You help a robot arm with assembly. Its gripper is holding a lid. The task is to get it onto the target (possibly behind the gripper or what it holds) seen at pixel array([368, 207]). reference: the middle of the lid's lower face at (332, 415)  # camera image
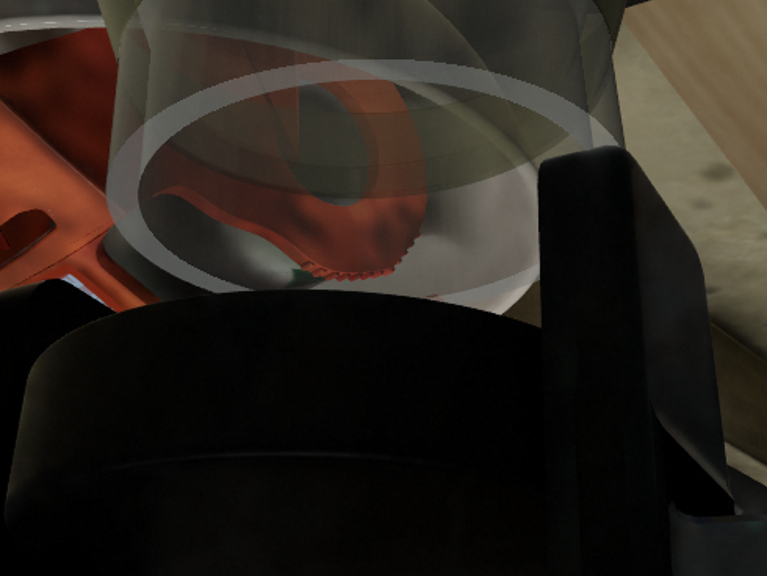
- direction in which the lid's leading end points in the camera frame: [0.03, -0.83, 0.55]
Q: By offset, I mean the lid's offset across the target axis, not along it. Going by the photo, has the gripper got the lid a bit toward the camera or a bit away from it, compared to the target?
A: A bit away from the camera, 16.0 mm.
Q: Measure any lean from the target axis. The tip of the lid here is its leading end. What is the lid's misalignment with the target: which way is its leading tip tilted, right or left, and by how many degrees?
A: Right, 3 degrees
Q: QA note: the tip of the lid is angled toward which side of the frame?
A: Right
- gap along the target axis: 10.9 mm
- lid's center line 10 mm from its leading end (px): (326, 538)
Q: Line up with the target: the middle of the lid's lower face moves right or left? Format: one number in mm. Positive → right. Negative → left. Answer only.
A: +3.1
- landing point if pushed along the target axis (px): (332, 295)
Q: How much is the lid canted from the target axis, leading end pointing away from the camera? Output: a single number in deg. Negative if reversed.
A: 0
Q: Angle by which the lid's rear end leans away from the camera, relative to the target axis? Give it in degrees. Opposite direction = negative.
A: 0
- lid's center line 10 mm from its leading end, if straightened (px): (333, 538)
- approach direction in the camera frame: [-0.02, -0.83, 0.55]
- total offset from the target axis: 16.3 mm
